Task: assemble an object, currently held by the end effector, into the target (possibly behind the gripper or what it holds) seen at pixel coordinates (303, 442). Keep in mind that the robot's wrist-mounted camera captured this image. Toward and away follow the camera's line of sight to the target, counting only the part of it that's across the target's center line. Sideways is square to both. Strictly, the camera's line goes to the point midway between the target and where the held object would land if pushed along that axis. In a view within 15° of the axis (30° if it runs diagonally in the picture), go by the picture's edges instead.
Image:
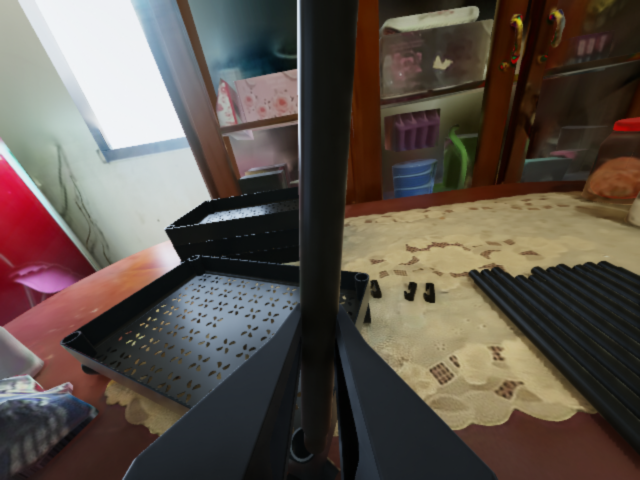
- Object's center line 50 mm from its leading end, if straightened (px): [300, 391]

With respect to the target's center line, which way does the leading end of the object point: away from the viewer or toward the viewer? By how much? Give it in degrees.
Toward, 1°

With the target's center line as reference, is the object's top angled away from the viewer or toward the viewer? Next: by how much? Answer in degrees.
Away, 1°

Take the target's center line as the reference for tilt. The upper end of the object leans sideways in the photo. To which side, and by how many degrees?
Right, 11°

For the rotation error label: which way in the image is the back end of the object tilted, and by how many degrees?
Right, 11°
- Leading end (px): [315, 440]
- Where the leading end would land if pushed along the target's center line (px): [317, 446]
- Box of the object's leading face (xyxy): [304, 427, 327, 455]
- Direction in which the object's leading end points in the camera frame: [-0.02, 0.93, 0.36]
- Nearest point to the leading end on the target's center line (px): [301, 437]
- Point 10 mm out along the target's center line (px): [300, 434]

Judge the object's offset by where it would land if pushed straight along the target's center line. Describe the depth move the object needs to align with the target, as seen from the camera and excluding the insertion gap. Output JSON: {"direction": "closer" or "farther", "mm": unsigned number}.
{"direction": "farther", "mm": 5.6}
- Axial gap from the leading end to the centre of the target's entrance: 7.0 mm
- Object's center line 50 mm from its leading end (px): [317, 380]
